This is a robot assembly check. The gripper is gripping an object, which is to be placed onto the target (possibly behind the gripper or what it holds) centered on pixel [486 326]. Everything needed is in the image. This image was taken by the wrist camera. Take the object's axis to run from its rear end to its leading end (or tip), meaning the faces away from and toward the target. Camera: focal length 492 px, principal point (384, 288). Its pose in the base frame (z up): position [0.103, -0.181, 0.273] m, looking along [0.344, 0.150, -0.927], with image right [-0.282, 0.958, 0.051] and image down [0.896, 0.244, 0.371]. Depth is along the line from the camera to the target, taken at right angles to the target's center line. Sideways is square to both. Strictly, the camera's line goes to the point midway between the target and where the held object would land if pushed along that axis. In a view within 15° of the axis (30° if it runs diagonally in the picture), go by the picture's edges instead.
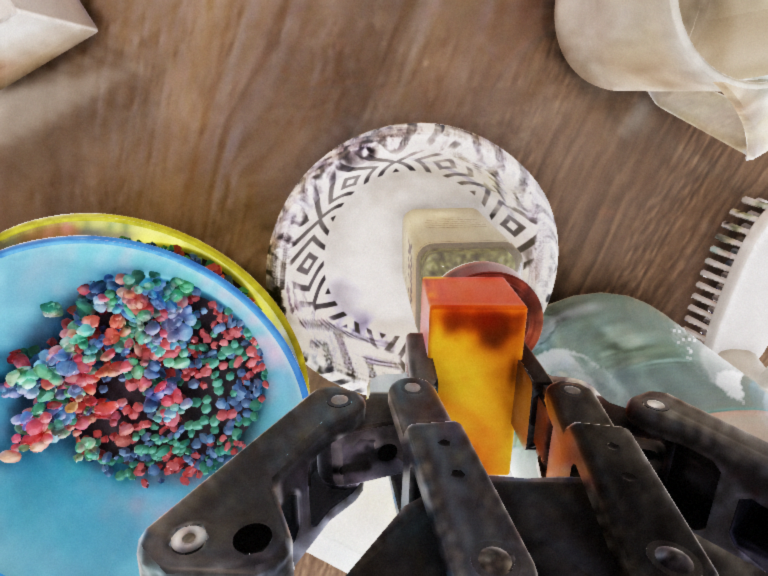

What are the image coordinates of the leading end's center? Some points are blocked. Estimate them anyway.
(458, 354)

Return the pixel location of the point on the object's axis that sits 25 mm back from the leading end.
(470, 389)

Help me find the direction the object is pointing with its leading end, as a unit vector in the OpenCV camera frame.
[-0.01, -0.32, 0.95]

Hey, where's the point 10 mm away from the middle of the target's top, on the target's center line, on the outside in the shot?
(493, 339)

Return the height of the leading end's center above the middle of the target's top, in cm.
0.82 cm

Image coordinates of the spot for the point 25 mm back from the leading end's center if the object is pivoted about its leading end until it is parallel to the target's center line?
(473, 393)

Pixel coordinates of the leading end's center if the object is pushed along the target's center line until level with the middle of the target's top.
(454, 343)

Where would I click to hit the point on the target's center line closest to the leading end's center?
(491, 337)

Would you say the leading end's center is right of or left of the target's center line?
Left

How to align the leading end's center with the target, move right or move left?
Right

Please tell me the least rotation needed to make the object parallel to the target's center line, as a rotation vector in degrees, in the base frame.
[-3, 2, 0]

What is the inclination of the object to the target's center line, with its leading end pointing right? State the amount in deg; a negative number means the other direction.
1

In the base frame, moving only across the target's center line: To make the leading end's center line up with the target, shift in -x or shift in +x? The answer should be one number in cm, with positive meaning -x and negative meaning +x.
0.97

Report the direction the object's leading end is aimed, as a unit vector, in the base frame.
[0.04, 0.06, -1.00]

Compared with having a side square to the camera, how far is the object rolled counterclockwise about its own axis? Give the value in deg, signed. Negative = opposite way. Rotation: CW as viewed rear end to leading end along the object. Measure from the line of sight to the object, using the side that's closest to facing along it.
-20

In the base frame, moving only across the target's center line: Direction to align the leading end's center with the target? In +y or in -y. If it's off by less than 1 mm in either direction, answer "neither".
+y

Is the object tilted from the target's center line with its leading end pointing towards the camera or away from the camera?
Away

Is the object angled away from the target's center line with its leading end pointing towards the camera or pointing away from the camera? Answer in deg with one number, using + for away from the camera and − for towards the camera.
4
